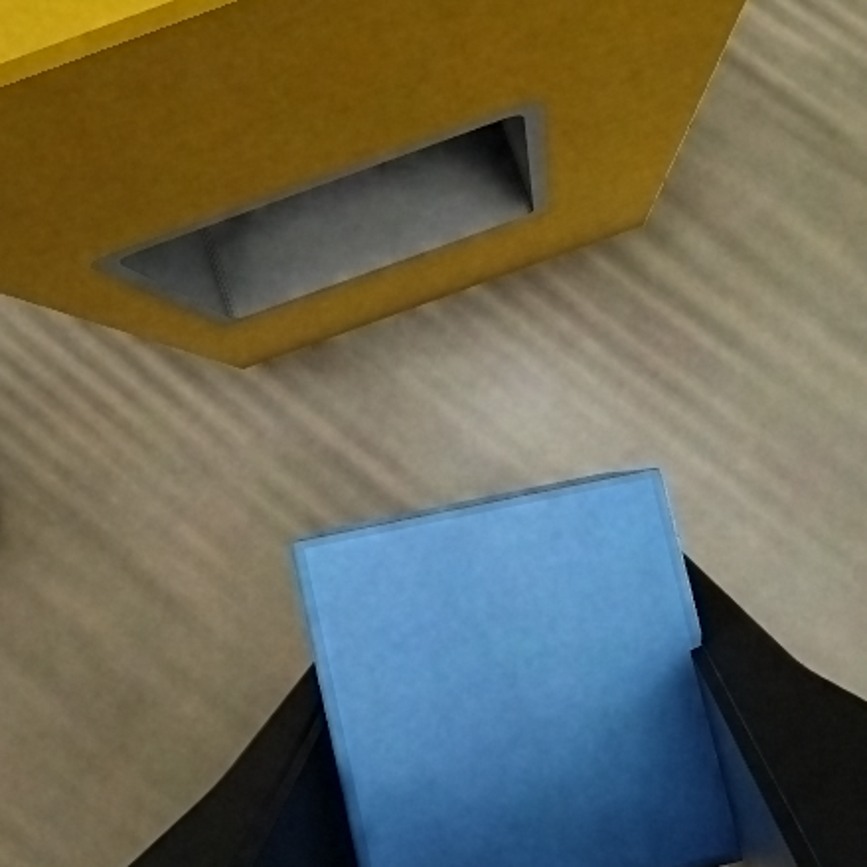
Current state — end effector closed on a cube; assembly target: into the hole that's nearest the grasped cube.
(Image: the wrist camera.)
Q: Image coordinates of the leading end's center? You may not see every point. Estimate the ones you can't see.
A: (473, 501)

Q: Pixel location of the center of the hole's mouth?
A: (358, 232)

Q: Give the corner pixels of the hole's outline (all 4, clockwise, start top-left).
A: (110, 261), (531, 108), (532, 212), (235, 320)

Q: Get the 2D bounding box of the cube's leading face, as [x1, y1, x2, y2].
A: [284, 464, 670, 542]

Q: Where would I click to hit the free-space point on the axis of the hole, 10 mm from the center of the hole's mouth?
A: (392, 329)

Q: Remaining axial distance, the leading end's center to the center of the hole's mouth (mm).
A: 27.9 mm

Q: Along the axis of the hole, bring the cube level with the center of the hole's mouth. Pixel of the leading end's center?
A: (373, 215)

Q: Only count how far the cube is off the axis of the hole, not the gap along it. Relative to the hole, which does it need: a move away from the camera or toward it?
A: away

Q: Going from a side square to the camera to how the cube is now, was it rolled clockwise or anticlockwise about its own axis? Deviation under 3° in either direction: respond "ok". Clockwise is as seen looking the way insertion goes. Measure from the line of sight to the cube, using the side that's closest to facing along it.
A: ok

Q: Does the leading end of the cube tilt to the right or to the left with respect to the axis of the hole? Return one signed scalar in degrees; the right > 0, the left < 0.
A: 8

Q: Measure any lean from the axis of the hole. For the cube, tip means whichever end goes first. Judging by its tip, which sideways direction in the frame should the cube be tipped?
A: Left

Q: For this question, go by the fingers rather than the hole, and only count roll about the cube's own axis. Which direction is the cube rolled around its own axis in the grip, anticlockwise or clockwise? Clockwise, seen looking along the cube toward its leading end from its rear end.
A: Clockwise

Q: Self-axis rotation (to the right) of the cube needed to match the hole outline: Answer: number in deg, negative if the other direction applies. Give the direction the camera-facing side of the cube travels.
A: -6

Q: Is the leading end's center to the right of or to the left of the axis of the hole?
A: Right
